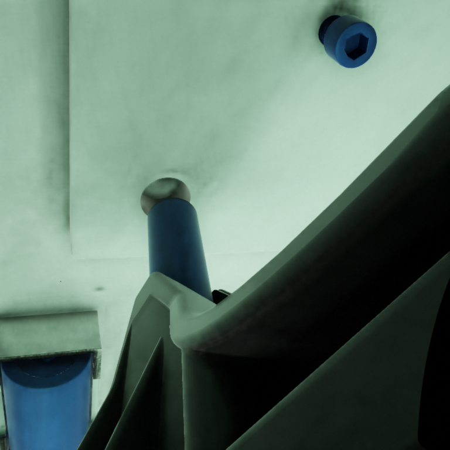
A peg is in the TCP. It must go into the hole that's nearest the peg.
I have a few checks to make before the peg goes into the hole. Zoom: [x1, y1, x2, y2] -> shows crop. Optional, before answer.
[90, 140, 260, 310]
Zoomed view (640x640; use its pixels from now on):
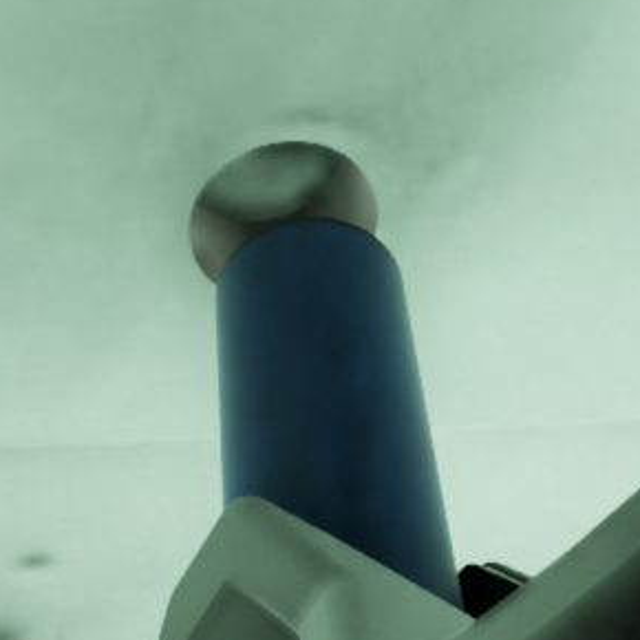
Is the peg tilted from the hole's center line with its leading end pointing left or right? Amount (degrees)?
Right, 6.8°
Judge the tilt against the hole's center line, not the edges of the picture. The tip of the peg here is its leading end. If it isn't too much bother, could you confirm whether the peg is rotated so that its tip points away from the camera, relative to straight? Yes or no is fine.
Yes
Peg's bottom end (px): (310, 294)
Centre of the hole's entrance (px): (284, 225)
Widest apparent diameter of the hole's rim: 190 px
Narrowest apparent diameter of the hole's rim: 155 px
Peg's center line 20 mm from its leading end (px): (325, 437)
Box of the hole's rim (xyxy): [190, 142, 376, 301]
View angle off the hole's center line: 34.7°
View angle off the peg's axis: 33.4°
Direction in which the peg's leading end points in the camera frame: [-0.14, -0.56, 0.82]
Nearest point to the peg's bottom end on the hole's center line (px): (306, 288)
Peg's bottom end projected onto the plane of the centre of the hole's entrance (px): (288, 231)
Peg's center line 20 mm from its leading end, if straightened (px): (360, 442)
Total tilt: 8.0°
